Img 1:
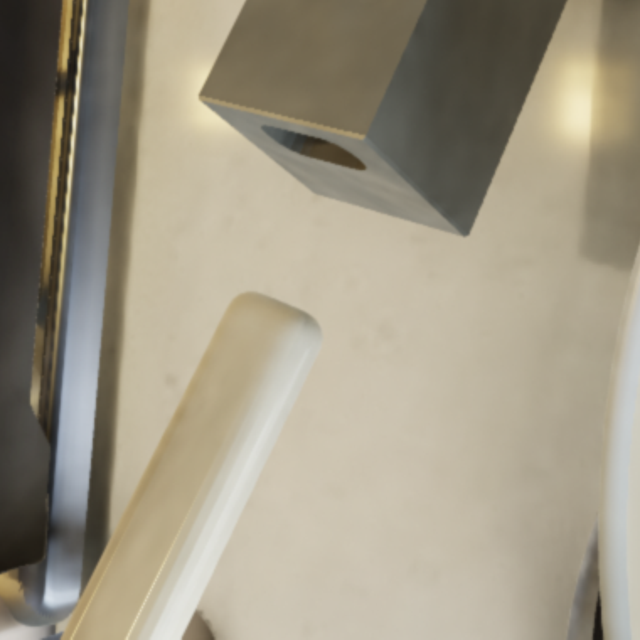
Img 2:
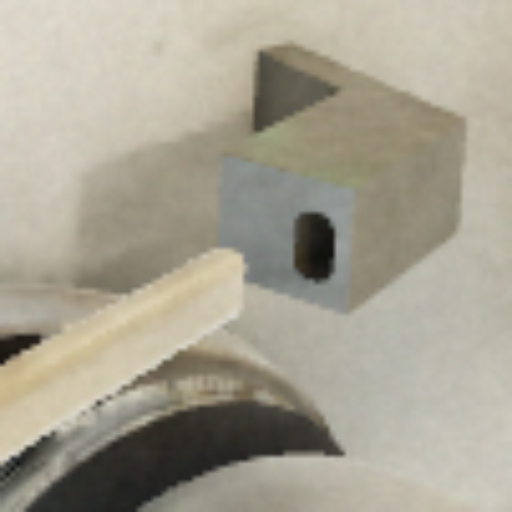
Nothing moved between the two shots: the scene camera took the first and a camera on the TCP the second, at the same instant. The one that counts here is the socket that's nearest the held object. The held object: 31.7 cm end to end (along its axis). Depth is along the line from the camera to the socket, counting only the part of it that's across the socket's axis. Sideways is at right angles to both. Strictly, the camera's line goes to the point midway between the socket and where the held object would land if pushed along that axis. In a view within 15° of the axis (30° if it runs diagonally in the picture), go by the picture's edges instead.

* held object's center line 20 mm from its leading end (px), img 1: [222, 436]
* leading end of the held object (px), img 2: [233, 277]
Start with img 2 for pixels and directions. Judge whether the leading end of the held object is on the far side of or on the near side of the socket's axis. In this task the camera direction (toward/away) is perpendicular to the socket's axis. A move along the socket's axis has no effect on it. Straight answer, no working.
far side
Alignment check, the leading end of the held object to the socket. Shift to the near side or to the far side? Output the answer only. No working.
near side
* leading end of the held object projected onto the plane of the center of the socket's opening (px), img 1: [345, 170]
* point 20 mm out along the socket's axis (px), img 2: [264, 279]
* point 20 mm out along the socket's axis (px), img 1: [253, 277]
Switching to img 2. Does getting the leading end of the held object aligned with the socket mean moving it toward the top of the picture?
no
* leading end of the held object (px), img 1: [285, 303]
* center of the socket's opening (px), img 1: [313, 147]
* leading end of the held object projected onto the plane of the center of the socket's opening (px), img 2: [286, 244]
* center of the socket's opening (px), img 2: [314, 247]
